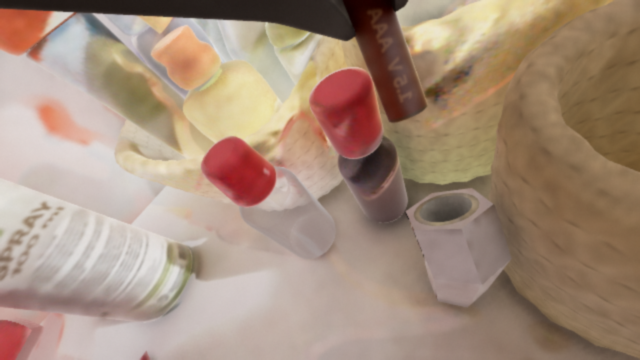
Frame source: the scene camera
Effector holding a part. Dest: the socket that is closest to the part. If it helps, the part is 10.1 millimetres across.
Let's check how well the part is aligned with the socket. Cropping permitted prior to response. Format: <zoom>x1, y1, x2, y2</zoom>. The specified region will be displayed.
<zoom>190, 0, 520, 330</zoom>
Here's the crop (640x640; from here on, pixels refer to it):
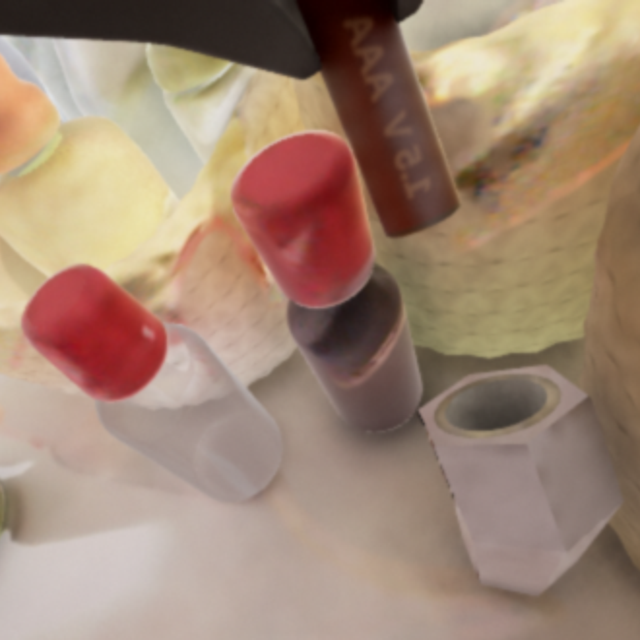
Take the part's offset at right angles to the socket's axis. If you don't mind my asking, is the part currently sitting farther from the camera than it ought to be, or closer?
closer
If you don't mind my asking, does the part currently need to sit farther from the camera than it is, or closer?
farther
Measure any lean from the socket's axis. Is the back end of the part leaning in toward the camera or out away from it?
toward
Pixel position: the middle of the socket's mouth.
(493, 403)
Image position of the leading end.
(423, 223)
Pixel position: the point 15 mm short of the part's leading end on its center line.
(382, 113)
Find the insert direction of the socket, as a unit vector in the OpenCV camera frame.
[0.43, 0.87, 0.23]
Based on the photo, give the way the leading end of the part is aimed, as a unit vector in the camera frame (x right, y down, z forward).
[0.45, 0.85, 0.27]
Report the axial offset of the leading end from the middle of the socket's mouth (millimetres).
30.9
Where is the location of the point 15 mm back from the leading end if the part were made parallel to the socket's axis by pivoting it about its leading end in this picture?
(382, 113)
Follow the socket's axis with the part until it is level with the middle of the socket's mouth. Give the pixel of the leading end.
(495, 414)
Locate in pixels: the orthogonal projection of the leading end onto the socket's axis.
(424, 219)
